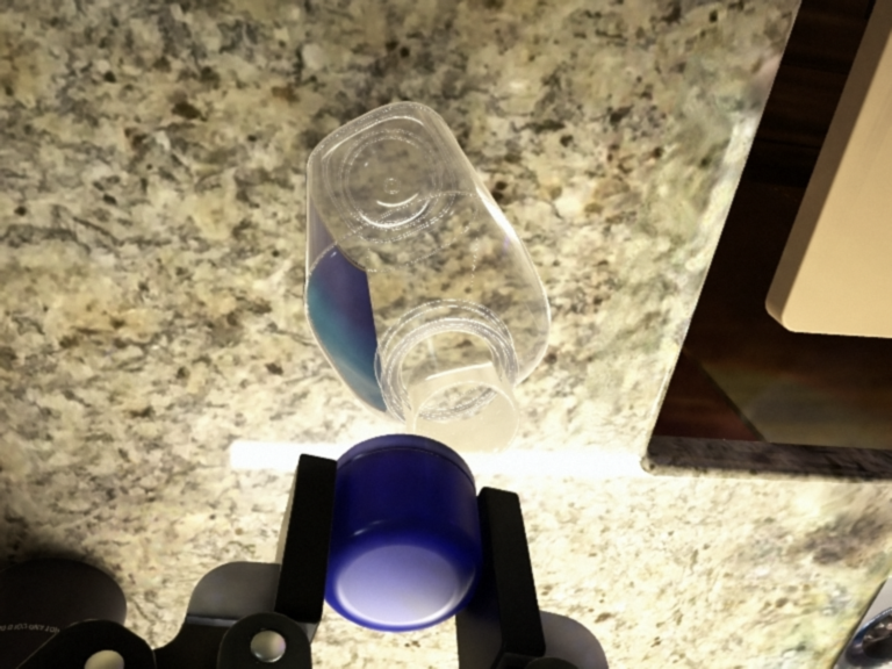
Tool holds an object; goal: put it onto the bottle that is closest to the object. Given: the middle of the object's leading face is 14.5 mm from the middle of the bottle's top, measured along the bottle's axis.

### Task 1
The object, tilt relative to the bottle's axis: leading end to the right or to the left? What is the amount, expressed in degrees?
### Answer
6.3° right
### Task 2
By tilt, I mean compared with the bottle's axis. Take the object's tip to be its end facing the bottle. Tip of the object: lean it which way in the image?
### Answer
Left
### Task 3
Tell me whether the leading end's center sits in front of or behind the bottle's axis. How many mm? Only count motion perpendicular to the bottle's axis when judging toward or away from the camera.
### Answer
1.5 mm behind
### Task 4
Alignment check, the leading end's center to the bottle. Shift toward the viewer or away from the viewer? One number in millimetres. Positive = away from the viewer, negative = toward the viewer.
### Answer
-1.5
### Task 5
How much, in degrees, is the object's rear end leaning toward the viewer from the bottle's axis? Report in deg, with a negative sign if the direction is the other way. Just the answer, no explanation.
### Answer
-0.4
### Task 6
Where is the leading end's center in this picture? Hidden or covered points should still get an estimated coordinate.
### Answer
(399, 492)
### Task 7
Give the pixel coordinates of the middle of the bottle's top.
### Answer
(464, 425)
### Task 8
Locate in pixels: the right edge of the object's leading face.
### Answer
(475, 480)
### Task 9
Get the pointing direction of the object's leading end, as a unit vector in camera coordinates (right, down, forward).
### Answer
[-0.05, -0.51, 0.86]
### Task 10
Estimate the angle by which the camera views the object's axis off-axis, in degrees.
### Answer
42.9
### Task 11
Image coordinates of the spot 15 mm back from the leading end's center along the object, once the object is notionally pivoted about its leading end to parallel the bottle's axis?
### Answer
(408, 547)
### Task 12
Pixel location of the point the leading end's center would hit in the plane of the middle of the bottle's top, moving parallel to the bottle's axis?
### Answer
(393, 448)
